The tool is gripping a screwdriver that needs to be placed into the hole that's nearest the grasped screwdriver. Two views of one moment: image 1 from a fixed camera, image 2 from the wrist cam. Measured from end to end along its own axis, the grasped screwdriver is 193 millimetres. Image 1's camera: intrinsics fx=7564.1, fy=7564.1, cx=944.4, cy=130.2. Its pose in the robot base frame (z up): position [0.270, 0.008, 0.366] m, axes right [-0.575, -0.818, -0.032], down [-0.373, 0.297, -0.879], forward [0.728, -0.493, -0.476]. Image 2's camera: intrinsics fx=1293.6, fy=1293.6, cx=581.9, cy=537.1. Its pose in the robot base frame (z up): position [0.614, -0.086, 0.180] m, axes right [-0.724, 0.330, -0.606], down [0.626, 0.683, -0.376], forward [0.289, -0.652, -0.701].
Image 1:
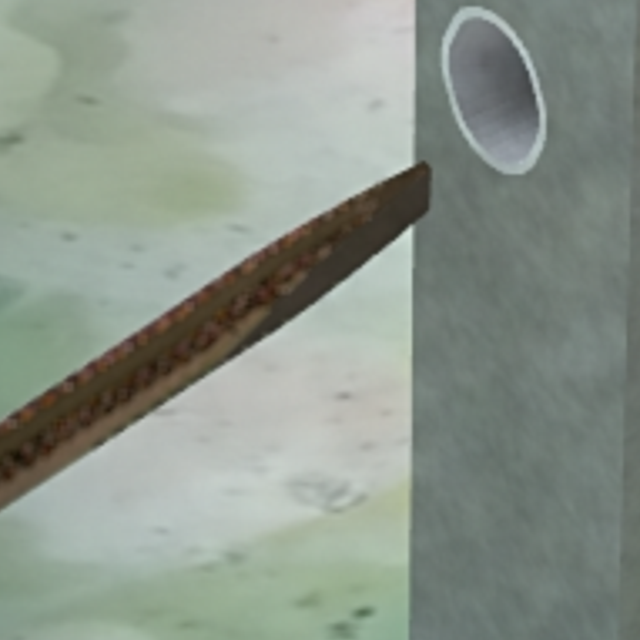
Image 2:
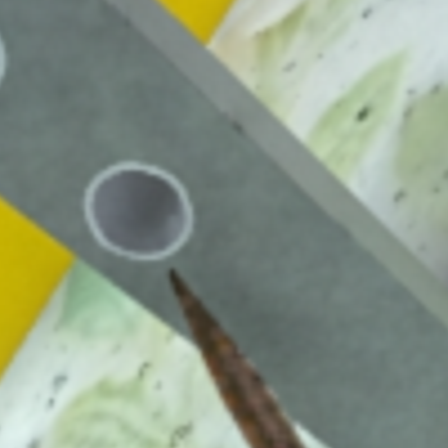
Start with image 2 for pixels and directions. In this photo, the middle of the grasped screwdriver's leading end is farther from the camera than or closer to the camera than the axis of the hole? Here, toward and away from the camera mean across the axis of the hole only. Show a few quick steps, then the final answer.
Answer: Image 2: leading end at (180, 284), hole at (139, 212)
Image 1: leading end at (427, 185), hole at (493, 90)
Let g be the gap along the axis, d the offset away from image 2's camera, and s the offset to the right in image 2
s ≈ 1.0 mm
In image 2 it looks 9.0 mm out along the axis: 0.44 g + 0.9 d - 0.01 s = 9.0
In image 1 it looks 6.9 mm out along the axis: 0.85 g + 0.49 d - 0.21 s = 6.9
Solving: g = 3.6 mm, d = 8.2 mm
Final answer: Farther

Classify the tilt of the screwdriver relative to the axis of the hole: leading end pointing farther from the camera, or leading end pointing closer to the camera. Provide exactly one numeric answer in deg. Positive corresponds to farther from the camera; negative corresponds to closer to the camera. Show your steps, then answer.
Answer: If it were straight, the screwdriver would be seen about 29° from end-on
It's seen about 41° from end-on
Its back end leans 41 - 29 = 12° farther from the camera, so its leading end points closer to the camera
Final answer: -12

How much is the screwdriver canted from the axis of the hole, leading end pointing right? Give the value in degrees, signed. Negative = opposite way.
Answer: -5

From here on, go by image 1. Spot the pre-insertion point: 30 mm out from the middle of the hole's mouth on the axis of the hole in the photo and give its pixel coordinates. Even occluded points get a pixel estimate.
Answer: (145, 242)

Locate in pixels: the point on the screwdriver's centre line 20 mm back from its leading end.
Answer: (201, 333)

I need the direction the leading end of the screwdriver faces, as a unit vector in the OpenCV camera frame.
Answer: [0.74, -0.51, 0.44]

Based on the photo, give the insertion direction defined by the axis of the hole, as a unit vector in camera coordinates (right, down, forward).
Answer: [0.74, -0.34, 0.58]

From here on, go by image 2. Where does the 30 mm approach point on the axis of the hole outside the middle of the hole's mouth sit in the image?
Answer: (195, 343)

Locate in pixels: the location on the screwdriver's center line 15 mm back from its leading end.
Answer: (227, 363)

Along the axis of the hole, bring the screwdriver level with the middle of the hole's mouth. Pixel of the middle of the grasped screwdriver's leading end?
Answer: (174, 270)

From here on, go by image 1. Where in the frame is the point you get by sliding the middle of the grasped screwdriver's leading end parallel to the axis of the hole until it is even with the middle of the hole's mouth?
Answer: (467, 167)
